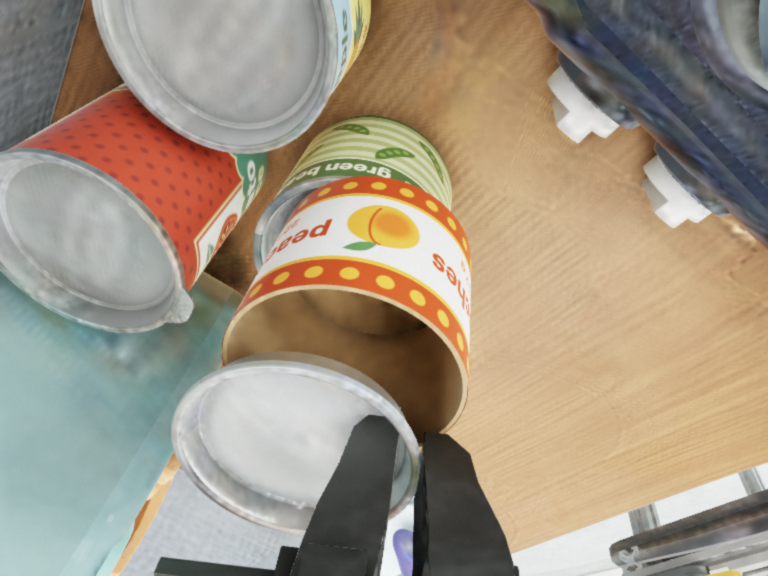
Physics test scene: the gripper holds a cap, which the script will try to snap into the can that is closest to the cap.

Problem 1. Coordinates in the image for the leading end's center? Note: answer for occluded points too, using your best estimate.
[303, 435]

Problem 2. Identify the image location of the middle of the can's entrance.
[342, 381]

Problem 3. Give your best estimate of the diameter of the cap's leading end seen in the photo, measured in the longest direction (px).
218

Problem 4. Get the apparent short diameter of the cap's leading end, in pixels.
146

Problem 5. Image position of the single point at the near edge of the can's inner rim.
[371, 295]

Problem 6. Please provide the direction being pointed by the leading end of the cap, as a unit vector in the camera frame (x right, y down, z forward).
[0.10, -0.53, 0.84]

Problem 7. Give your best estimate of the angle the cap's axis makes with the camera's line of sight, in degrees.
50

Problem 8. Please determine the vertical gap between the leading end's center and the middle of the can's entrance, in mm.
6

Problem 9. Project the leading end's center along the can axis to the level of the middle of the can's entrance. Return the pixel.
[309, 416]

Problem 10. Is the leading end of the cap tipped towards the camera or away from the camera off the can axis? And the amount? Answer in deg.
7° away

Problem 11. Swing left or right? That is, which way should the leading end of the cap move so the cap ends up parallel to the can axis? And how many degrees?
1° right

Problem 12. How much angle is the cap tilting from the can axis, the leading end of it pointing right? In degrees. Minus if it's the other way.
-1

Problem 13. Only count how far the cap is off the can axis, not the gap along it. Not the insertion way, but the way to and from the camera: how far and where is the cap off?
19 mm too far from the camera

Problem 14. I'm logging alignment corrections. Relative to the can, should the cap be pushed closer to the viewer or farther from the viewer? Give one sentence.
It should be pushed closer to the viewer.

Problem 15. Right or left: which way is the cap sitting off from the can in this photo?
left

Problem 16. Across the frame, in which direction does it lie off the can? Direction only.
left
